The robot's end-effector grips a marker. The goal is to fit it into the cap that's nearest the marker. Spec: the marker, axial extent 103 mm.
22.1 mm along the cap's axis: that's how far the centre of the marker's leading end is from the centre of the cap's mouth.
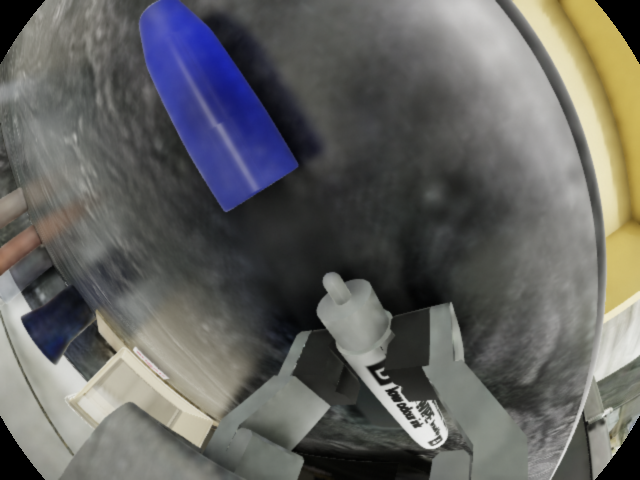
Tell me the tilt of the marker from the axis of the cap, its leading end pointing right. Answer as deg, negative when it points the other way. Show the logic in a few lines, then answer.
Leading end at [327, 274]
50 mm back along its center line: [402, 389]
If it were straight, that would be at [400, 387]
The difference has a component of 0.3 px right
At about 3.1 px/mm, that's 0.3 / 3.1 = 0.1 mm
Its rear end leans asin(0.1 / 50) = 0° that way
So: 0
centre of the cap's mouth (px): [261, 188]
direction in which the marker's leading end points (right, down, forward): [-0.50, -0.82, -0.29]
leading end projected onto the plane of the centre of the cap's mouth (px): [271, 183]
